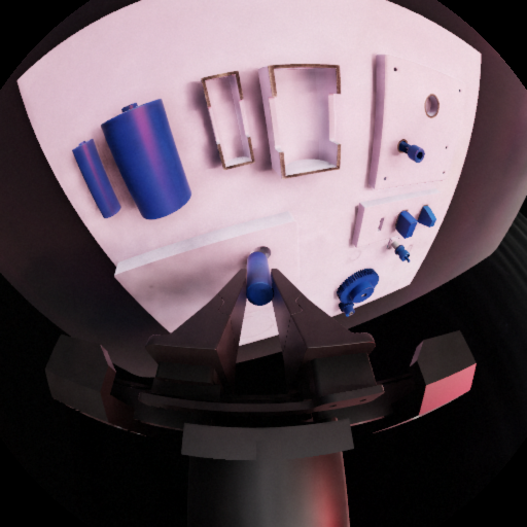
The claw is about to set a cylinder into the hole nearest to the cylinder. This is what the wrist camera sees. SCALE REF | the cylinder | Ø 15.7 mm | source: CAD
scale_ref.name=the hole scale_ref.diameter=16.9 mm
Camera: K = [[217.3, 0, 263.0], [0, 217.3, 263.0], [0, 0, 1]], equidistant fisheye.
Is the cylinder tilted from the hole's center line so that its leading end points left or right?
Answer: right
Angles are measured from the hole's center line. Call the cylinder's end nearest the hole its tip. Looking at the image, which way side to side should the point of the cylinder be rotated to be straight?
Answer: Left
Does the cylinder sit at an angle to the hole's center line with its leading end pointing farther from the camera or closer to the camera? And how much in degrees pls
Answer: farther, 25°
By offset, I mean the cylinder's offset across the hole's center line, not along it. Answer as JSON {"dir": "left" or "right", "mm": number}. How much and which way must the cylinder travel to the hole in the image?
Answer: {"dir": "right", "mm": 4.1}
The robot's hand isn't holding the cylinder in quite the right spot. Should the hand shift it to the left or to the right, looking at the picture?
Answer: It should shift it to the right.
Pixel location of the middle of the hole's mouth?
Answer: x=260, y=254
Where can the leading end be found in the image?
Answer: x=257, y=260
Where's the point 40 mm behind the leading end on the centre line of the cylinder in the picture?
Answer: x=259, y=286
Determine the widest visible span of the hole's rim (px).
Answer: 21 px
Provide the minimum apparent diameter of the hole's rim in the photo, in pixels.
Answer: 15 px
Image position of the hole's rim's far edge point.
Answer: x=262, y=261
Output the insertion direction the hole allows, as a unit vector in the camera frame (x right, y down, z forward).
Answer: [-0.25, -0.70, 0.66]
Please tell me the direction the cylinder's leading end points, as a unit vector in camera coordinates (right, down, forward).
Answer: [-0.06, -0.39, 0.92]
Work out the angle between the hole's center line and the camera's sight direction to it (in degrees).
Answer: 46°
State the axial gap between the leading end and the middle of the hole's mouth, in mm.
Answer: 5.8 mm
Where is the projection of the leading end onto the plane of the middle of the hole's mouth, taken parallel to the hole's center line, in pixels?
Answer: x=255, y=255
